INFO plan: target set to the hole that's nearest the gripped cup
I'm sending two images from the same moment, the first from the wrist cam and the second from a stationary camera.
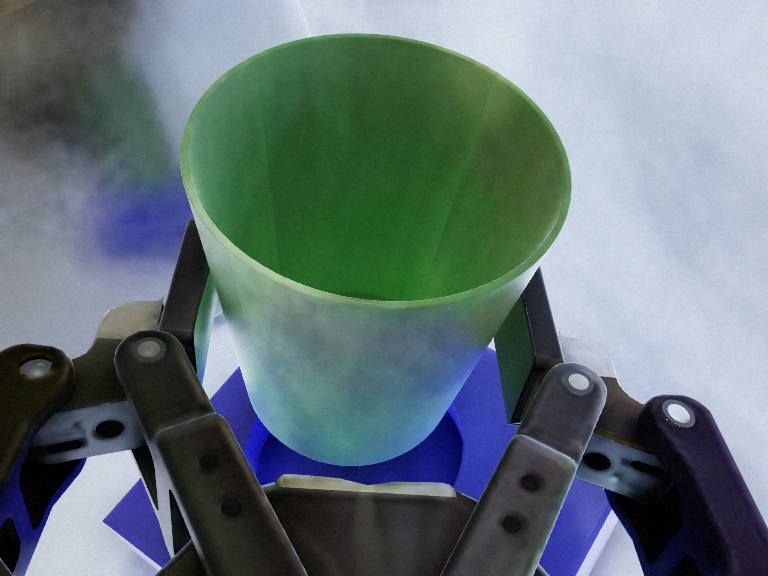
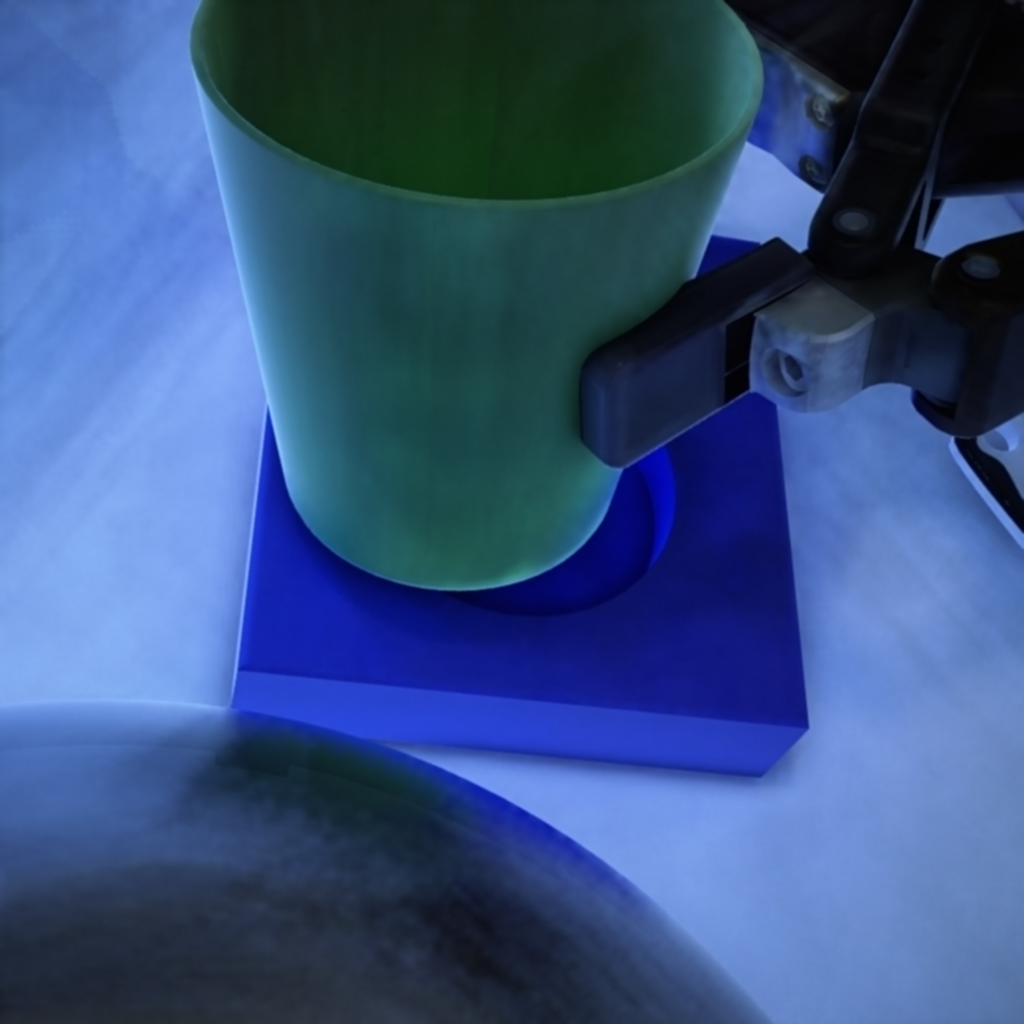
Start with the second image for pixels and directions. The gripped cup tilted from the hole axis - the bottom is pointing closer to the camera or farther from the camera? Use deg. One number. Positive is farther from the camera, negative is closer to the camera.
-10

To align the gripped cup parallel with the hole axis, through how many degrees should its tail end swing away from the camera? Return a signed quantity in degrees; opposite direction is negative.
-10

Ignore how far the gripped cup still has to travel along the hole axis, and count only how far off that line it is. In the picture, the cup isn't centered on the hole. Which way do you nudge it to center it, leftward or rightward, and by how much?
Rightward, 11.1 mm

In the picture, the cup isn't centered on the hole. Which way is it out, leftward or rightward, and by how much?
Leftward, 11.1 mm

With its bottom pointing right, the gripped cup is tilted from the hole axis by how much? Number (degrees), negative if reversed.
11

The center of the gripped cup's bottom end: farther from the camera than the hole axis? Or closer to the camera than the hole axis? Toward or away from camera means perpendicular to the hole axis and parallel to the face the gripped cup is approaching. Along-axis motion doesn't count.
Closer
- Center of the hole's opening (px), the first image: (351, 446)
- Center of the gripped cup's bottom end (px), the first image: (349, 374)
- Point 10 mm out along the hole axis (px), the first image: (345, 428)
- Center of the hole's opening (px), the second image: (517, 469)
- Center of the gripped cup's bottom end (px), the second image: (449, 474)
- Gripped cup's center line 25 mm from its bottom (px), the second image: (457, 366)
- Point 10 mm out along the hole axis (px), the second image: (529, 439)
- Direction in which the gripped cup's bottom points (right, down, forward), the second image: [-0.08, 0.69, 0.72]
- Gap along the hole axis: 9.6 mm
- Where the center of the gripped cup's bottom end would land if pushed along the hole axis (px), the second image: (439, 501)
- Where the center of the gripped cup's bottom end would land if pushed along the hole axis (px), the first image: (355, 392)

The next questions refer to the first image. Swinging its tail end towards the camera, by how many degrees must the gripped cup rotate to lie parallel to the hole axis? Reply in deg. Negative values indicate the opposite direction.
-5

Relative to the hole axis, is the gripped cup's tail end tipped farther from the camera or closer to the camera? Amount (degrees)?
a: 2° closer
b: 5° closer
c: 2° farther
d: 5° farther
b
